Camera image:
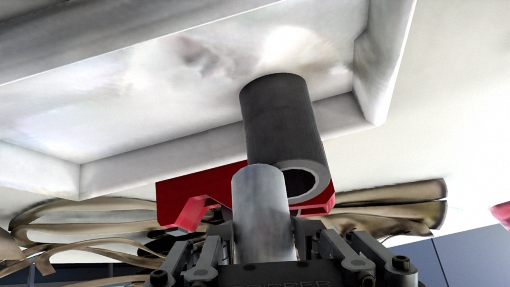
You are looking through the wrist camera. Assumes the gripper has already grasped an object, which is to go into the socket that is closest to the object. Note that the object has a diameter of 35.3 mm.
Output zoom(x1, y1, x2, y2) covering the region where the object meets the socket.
zoom(130, 87, 330, 287)
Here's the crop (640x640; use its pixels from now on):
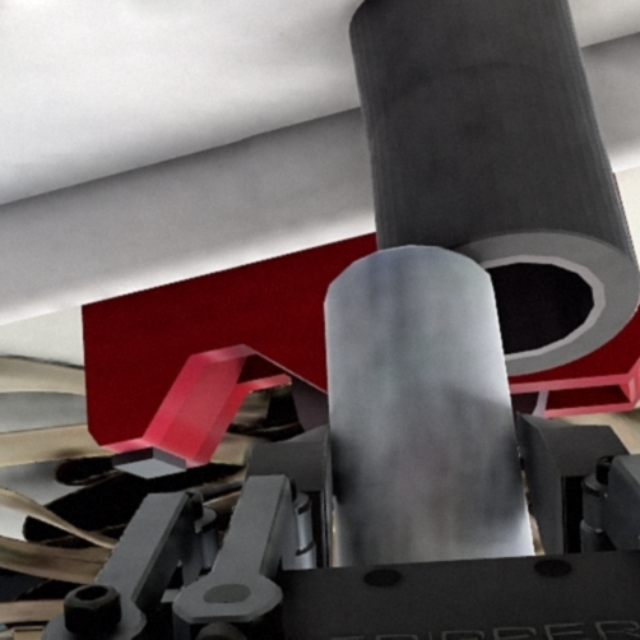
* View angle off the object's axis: 57°
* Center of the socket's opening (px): (513, 310)
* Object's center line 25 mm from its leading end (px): (419, 393)
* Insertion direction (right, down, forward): [-0.08, -0.76, 0.64]
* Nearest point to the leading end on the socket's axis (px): (514, 319)
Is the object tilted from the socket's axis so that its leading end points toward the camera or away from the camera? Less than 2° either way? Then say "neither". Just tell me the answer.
neither
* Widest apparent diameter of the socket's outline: 163 px
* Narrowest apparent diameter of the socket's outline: 89 px
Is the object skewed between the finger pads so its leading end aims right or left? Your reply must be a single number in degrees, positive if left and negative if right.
+1
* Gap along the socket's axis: 2.3 mm
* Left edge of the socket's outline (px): (431, 322)
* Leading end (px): (408, 288)
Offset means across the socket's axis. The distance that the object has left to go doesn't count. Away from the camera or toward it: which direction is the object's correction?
Away from the camera.
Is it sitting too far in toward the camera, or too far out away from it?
Too far in toward the camera
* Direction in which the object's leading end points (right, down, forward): [-0.08, -0.78, 0.62]
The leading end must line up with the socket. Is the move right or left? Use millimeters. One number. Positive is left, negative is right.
-22.0
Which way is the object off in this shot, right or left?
It's off to the left.
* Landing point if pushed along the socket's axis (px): (407, 279)
